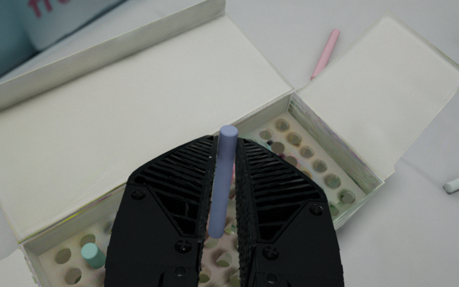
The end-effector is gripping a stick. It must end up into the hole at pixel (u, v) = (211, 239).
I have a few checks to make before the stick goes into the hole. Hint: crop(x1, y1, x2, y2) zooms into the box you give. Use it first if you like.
crop(160, 170, 260, 270)
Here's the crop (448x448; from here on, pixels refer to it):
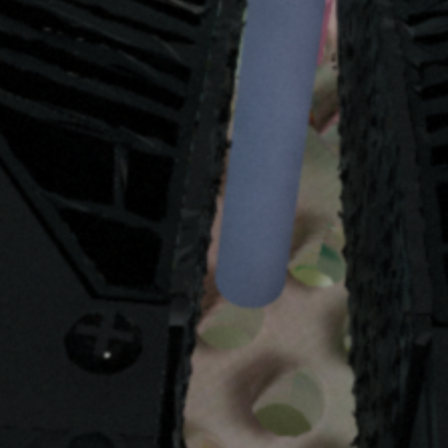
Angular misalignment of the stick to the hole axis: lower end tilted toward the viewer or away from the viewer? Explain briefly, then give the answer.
If it were straight, the stick would be seen about 18° from end-on
It's seen about 37° from end-on
Its top leans 37 - 18 = 19° away from the viewer, so its lower end points toward the viewer
Answer: Toward
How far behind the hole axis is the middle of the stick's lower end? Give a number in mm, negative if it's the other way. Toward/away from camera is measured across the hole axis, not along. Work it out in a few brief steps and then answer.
Lower end at (250, 279), hole at (228, 313)
Gap along the axis ≈ 2.2 mm
Pushed straight in, it lands at (249, 284)
Its miss has a component of 31.2 px away from the viewer
Scale that way ≈ 8.06 px/mm
Offset = 31.2 / 8.06 = 3.9 mm
Answer: 3.9
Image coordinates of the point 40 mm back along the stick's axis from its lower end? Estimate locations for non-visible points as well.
(280, 47)
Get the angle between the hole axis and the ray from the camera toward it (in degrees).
17°
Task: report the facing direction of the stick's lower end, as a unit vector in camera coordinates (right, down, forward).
[-0.10, 0.77, 0.63]
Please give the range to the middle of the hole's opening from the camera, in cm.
21.4 cm
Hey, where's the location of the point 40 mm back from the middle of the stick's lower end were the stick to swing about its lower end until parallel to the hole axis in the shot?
(268, 154)
